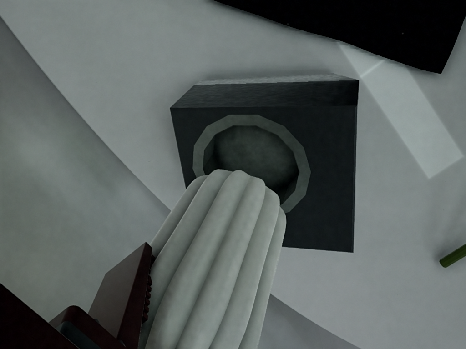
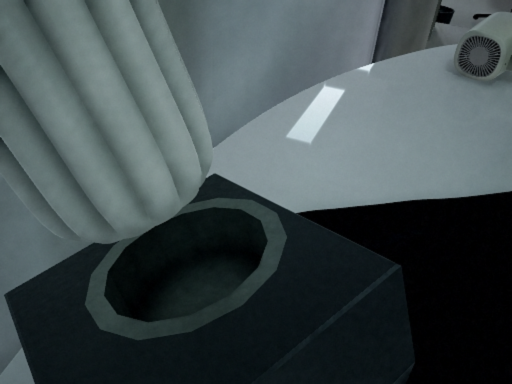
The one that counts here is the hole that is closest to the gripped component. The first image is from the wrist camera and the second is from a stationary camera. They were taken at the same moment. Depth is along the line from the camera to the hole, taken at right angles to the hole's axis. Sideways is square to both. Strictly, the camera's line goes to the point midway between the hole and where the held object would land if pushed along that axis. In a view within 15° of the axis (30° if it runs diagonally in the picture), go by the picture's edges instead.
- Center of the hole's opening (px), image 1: (249, 170)
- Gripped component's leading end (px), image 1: (238, 203)
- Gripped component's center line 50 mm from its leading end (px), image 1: (209, 270)
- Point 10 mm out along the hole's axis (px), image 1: (245, 178)
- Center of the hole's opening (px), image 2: (185, 256)
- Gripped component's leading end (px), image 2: (141, 197)
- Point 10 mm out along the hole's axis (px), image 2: (175, 234)
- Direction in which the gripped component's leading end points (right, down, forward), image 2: [0.33, 0.80, 0.51]
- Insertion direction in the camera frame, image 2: [0.26, 0.83, 0.49]
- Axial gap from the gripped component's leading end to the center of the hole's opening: 28 mm
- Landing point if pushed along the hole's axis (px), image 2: (173, 264)
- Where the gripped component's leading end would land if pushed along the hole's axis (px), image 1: (250, 177)

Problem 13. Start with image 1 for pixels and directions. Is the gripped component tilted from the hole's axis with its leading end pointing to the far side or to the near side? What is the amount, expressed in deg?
Near side, 4°

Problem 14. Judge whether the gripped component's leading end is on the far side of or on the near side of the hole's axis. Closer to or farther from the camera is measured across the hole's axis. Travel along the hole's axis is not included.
Far side

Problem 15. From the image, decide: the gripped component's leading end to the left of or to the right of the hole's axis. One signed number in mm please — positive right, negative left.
+3

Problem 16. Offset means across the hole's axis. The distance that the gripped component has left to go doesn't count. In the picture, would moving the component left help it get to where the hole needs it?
Yes

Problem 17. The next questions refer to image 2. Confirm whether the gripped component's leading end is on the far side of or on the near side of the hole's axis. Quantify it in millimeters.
Near side, 1 mm
